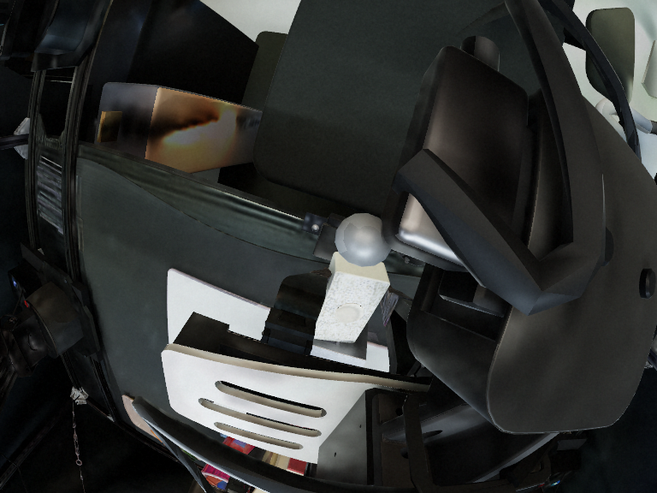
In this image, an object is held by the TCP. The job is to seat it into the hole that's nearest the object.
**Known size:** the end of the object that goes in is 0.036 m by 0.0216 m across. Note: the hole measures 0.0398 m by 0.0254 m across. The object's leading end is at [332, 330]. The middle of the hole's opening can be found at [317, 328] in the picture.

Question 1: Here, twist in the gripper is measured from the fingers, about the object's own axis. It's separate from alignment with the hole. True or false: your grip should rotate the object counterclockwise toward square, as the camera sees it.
False

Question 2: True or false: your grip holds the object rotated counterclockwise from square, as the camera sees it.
True

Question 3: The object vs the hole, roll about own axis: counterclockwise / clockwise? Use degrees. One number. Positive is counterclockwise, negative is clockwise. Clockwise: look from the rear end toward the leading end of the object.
14

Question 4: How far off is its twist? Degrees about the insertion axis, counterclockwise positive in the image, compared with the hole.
+14

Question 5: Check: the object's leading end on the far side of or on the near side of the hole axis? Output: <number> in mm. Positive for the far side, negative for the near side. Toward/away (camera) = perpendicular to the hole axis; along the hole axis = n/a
-1.5

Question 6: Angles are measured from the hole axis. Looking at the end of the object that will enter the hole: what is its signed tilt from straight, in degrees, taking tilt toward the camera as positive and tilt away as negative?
-12°

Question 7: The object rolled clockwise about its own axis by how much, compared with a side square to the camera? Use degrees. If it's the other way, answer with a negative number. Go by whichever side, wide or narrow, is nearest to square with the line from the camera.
-21
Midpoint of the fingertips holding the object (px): [355, 281]
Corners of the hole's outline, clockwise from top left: [298, 313], [342, 327], [339, 345], [290, 330]
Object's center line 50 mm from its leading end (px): [351, 287]
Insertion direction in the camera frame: [-0.26, 0.90, 0.36]
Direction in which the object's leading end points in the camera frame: [-0.26, 0.80, 0.55]
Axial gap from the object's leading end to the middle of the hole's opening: 4.0 mm
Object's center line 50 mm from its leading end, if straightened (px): [350, 278]
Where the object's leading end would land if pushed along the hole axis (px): [330, 334]
